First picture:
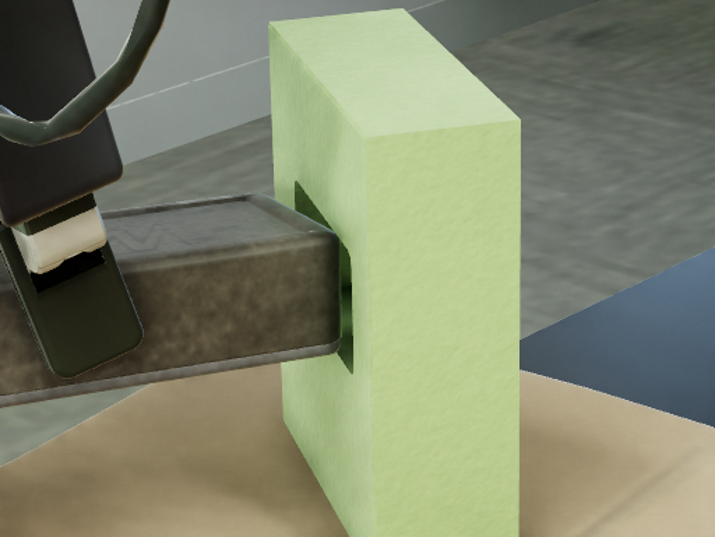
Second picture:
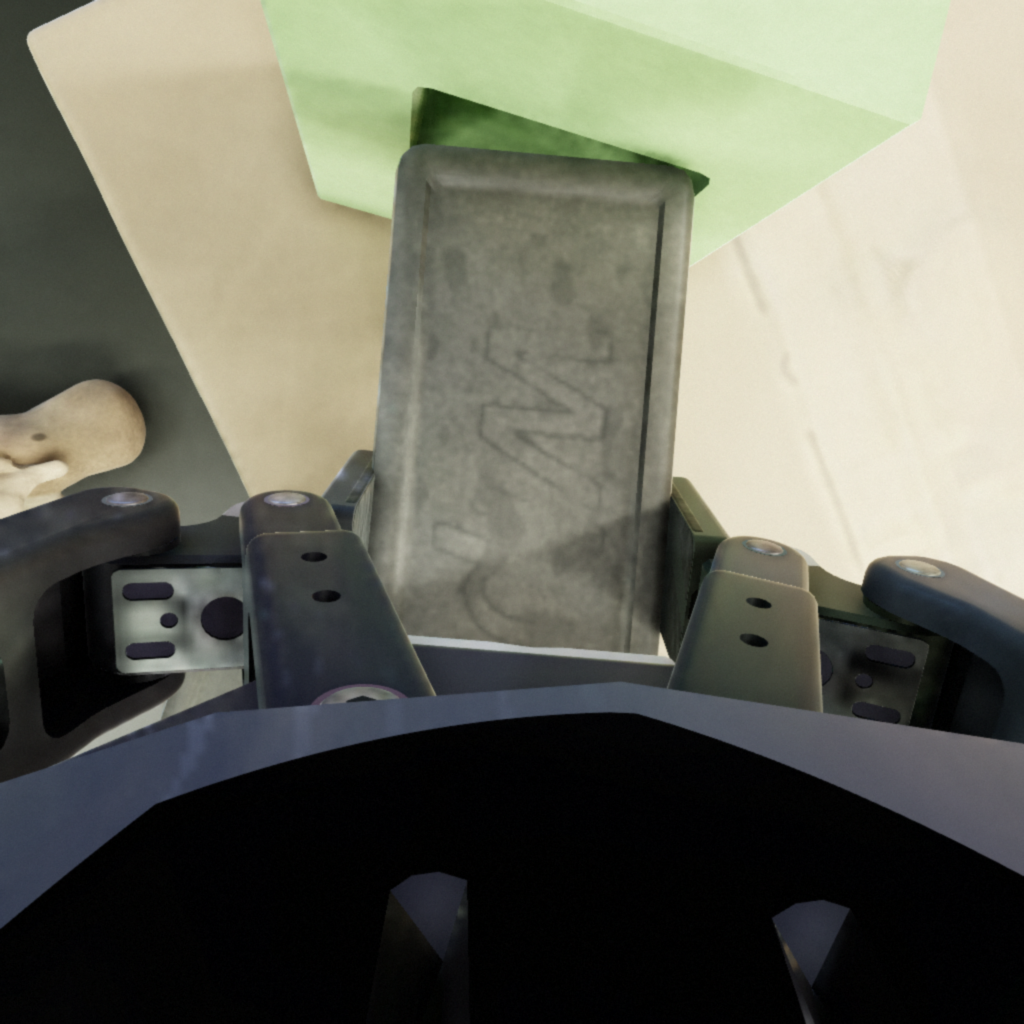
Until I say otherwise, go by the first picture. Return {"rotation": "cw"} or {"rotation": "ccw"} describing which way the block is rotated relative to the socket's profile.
{"rotation": "ccw"}
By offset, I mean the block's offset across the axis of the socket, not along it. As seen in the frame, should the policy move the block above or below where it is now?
Below
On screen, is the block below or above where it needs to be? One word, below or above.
above
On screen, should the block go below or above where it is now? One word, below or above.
below
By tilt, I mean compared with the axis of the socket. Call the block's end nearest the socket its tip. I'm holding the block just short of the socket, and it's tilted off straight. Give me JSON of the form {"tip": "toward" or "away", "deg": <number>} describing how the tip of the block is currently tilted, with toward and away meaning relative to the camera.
{"tip": "away", "deg": 9}
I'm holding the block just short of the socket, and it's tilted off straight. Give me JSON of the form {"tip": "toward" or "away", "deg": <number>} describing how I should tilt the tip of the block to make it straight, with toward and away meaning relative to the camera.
{"tip": "toward", "deg": 9}
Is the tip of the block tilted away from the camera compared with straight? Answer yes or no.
yes
